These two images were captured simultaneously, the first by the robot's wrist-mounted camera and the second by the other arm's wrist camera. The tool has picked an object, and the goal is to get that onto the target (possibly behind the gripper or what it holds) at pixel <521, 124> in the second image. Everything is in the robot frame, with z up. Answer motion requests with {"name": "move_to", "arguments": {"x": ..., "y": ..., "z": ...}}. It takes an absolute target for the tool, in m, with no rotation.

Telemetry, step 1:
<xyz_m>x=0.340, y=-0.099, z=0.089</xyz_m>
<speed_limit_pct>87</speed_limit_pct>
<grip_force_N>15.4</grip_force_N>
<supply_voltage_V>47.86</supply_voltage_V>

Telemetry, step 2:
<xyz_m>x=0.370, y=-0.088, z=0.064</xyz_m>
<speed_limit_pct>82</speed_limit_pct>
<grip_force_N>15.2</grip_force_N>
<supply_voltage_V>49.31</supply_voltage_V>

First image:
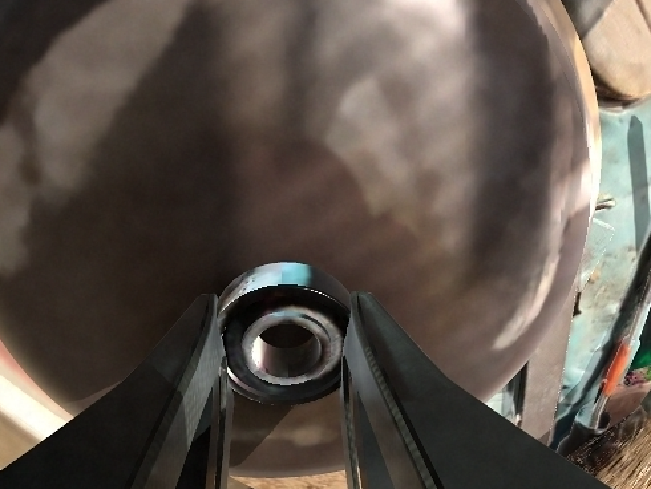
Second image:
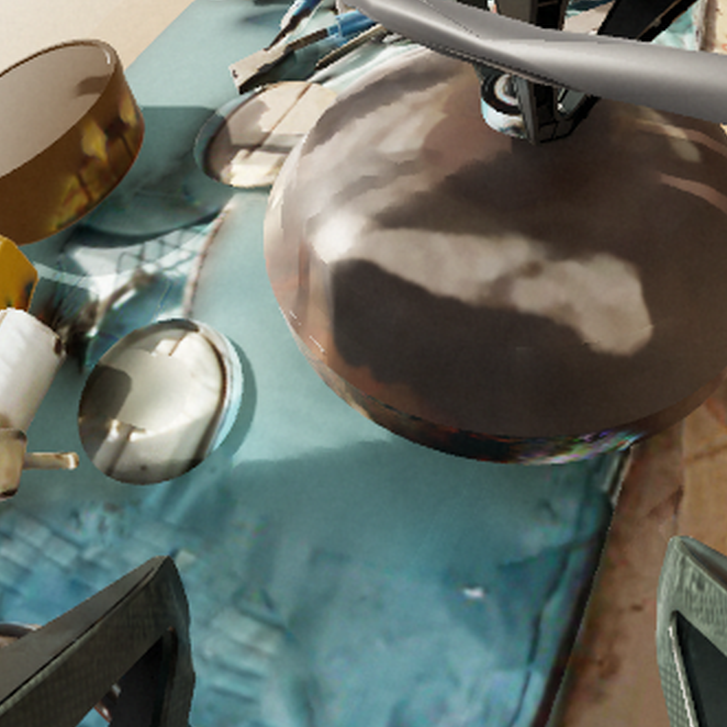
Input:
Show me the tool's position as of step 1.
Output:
x=0.340, y=-0.099, z=0.089
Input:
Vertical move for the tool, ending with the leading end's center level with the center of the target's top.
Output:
{"name": "move_to", "arguments": {"x": 0.370, "y": -0.088, "z": 0.058}}
